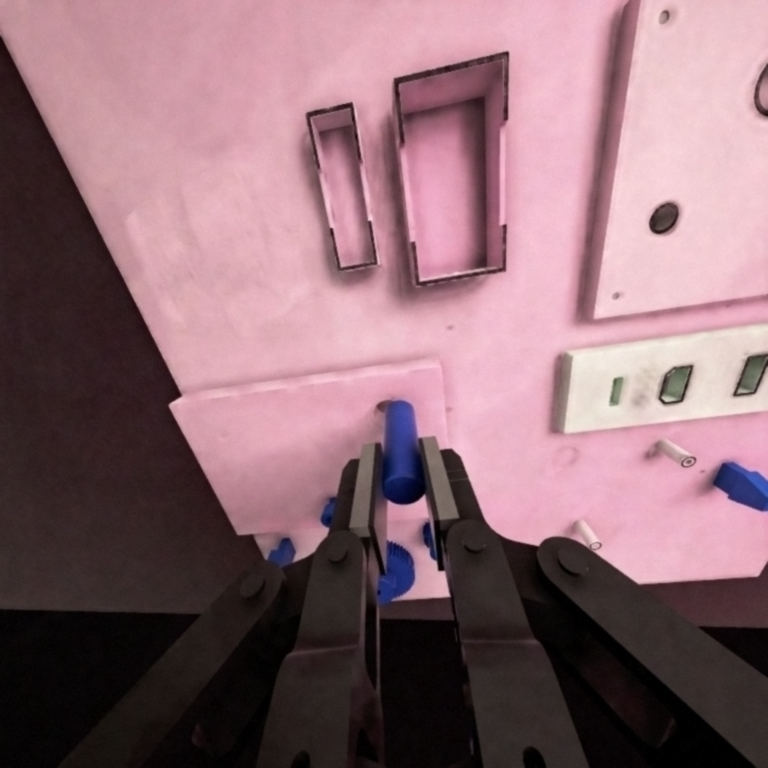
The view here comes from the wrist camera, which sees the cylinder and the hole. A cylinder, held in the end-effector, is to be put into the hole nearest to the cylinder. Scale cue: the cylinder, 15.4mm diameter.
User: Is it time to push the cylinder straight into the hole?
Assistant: Not yet. Tilt the cylinder's tail end 5° to the near side, pivoting on its leading end. Move the cylinder 0.58 cm left and 0.49 cm to the far side. Then push it straight in.
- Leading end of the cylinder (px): [399, 412]
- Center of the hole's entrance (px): [388, 413]
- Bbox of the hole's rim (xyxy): [373, 400, 403, 426]
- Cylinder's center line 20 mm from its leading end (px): [400, 437]
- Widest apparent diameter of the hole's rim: 30 px
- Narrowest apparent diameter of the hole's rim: 26 px
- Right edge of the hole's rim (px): [403, 413]
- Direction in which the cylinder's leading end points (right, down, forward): [0.02, -0.47, 0.88]
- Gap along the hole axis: 0.74 cm
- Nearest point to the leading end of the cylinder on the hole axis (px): [388, 420]
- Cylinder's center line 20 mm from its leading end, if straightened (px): [400, 434]
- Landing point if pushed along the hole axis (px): [399, 405]
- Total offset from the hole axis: 0.76 cm
